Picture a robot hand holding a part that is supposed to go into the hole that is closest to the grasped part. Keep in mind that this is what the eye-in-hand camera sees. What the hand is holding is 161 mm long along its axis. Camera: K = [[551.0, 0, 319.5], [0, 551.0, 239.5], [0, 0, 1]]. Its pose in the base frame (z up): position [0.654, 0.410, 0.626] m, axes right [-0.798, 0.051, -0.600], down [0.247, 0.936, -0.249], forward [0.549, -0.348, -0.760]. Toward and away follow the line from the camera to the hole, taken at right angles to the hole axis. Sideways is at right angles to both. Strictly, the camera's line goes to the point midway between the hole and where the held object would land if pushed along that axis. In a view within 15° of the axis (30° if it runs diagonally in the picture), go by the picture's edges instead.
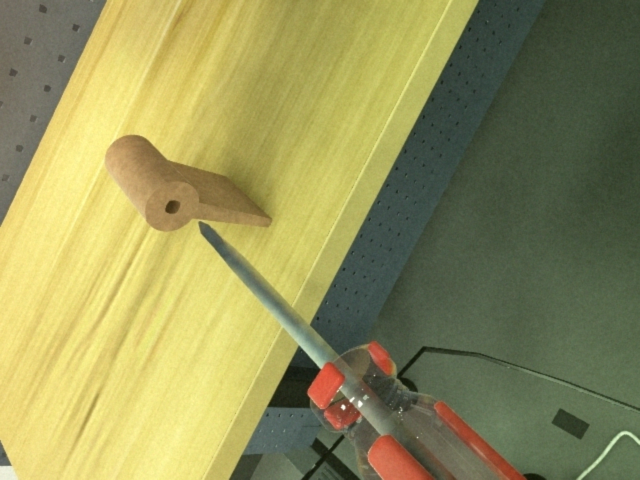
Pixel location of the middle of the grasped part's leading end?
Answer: [199, 222]

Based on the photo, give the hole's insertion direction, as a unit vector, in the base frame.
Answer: [0.68, -0.73, 0.00]

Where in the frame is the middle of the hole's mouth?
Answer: [172, 207]

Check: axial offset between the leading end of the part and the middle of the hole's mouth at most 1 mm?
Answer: No

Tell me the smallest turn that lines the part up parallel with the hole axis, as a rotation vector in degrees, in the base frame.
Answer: [0, 0, 0]

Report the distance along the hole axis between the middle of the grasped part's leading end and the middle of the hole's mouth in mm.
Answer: 18.9 mm

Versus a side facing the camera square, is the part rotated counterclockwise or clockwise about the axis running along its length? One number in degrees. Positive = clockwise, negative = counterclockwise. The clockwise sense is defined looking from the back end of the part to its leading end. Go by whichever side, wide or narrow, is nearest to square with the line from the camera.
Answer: -10

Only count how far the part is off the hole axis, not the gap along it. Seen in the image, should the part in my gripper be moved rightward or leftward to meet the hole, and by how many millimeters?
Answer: Leftward, 3.6 mm

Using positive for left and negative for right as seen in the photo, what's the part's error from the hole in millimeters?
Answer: -3.6 mm

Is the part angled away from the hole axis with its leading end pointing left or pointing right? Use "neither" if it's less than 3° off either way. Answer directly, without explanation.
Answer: neither

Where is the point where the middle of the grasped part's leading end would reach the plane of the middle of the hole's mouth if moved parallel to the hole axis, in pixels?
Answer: [176, 196]

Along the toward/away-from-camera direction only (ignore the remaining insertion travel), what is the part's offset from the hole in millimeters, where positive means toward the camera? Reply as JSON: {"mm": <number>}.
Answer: {"mm": 2.4}

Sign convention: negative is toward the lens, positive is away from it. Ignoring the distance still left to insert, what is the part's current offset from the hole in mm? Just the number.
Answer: -2.4

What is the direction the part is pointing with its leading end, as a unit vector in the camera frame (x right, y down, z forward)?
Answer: [-0.59, -0.51, 0.63]

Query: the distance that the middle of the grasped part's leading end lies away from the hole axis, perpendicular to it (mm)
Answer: 4.3 mm
